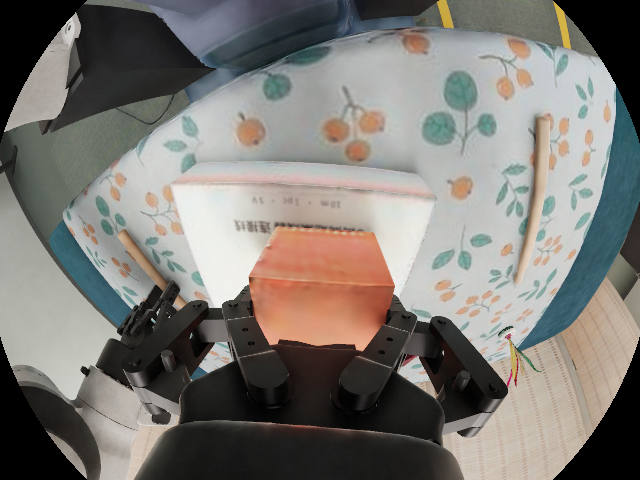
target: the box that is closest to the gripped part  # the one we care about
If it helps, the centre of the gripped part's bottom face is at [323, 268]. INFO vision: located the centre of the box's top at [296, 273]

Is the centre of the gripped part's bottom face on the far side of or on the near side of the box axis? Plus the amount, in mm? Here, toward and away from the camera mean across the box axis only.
18.6 mm to the near side
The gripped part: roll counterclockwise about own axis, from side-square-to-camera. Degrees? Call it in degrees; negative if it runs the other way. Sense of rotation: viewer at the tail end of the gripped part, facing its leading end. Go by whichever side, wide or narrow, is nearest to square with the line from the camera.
0.3
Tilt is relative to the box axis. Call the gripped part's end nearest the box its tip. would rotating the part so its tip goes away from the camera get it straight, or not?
no
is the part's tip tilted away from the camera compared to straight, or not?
yes
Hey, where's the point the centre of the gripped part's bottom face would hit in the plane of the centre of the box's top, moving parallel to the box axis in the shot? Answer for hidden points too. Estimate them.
[323, 261]
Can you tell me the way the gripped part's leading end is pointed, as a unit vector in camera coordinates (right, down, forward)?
[0.05, -0.43, 0.90]
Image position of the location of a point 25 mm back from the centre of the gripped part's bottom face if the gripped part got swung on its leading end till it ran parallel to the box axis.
[321, 292]
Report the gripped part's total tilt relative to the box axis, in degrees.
11.9
